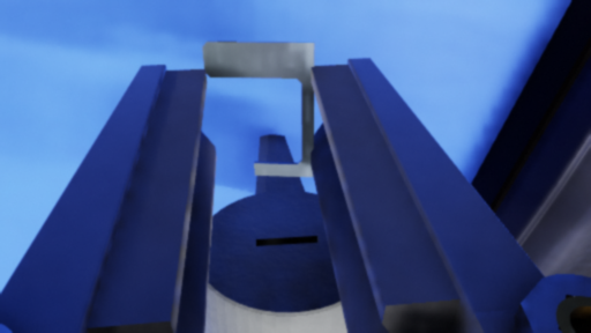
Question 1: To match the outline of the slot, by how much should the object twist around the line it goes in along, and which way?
Anticlockwise, 11°.

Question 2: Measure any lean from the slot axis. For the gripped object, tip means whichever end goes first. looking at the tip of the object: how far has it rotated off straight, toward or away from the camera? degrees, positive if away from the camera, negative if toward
-4°

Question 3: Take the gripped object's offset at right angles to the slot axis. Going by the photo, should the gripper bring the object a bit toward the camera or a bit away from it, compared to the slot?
A bit toward the camera, 5 mm.

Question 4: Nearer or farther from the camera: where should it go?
nearer

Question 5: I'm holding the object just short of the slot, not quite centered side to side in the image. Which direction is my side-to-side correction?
Rightward.

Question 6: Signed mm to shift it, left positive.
-1 mm

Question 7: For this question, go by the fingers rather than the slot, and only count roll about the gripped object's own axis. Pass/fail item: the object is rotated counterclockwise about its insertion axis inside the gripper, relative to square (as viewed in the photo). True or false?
False

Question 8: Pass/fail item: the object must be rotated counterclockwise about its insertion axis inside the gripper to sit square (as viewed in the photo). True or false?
True
